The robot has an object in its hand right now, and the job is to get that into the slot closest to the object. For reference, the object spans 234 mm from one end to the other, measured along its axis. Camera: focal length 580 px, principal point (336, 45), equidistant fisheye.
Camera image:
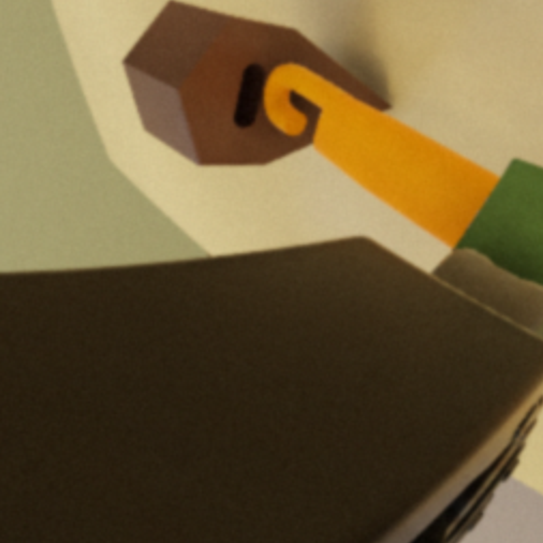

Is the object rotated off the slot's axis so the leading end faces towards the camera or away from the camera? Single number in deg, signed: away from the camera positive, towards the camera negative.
1

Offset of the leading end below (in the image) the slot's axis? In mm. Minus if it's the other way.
-5.2

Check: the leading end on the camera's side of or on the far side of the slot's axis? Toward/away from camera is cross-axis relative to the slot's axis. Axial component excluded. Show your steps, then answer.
Leading end at (271, 83), slot at (249, 95)
Gap along the axis ≈ 2.9 mm
Pushed straight in, it lands at (264, 80)
Its miss has a component of 7.9 px away from the camera
Scale that way ≈ 2.83 px/mm
Offset = 7.9 / 2.83 = 2.8 mm
Answer: Far side

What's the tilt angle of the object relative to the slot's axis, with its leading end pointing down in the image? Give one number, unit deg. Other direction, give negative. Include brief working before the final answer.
Leading end at (271, 83)
50 mm back along its center line: (408, 171)
If it were straight, that would be at (425, 140)
The difference has a component of 35.1 px down in the image
At about 4.83 px/mm, that's 35.1 / 4.83 = 7.3 mm
Its rear end leans asin(7.3 / 50) = 8° that way, so its leading end points up in the image
Answer: -8
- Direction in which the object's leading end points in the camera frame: [-0.64, -0.32, 0.70]
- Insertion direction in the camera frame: [-0.71, -0.19, 0.67]
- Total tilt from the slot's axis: 8°
